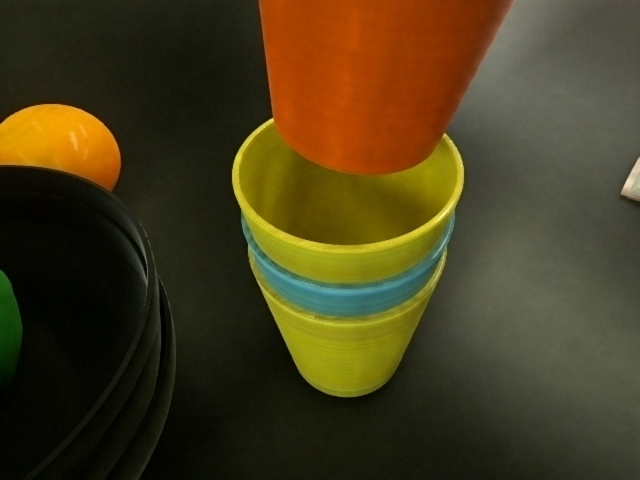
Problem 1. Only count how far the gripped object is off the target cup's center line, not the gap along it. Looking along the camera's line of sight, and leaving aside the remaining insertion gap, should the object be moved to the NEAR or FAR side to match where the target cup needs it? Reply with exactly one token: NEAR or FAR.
NEAR
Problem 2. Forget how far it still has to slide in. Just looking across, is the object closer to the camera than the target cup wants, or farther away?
farther away
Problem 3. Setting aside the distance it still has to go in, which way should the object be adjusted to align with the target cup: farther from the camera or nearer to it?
Nearer
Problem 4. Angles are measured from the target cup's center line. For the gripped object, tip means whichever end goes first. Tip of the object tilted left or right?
Left
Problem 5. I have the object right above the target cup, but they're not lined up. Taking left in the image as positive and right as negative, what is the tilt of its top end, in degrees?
-8°
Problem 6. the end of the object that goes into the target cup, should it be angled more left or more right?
right
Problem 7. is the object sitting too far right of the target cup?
yes
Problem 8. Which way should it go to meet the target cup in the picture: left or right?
Left
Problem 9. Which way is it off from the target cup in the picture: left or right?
Right
